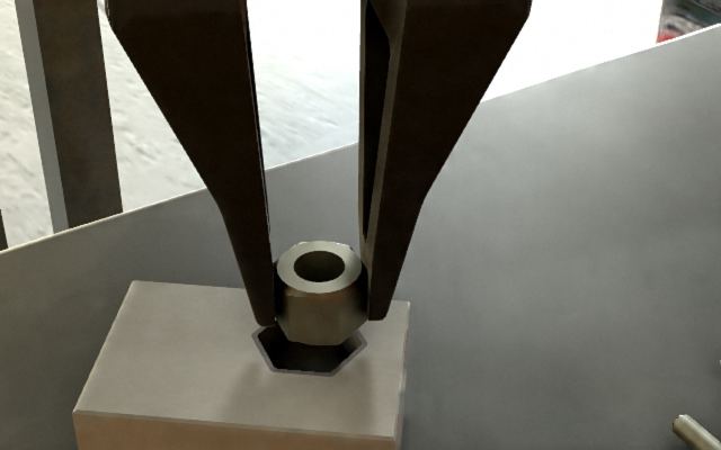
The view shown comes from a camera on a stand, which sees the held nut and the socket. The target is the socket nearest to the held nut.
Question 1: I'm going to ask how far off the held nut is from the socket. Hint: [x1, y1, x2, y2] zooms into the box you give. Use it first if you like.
[210, 220, 430, 440]
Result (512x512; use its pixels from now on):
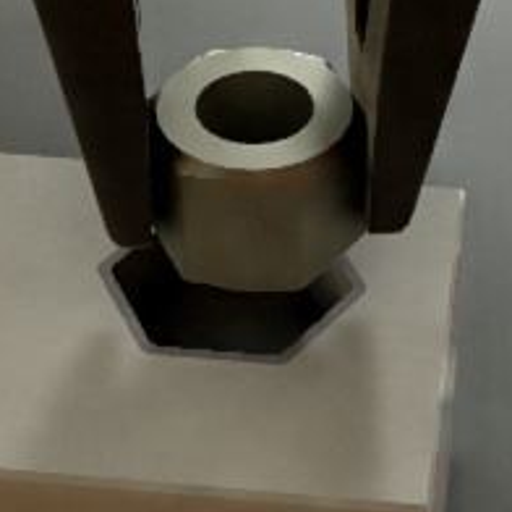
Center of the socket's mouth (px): (231, 278)
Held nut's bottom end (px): (256, 227)
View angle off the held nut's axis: 49°
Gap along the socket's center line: 4.6 mm
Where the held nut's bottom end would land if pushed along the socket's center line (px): (256, 267)
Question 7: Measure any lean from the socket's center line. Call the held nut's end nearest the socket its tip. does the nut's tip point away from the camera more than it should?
yes
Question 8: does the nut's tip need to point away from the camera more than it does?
no
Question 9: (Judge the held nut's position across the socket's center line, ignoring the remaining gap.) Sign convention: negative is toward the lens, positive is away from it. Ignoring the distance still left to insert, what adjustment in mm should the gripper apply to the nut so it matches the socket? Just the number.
-1.4
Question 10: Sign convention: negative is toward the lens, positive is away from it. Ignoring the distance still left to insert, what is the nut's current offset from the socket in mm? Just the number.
1.4
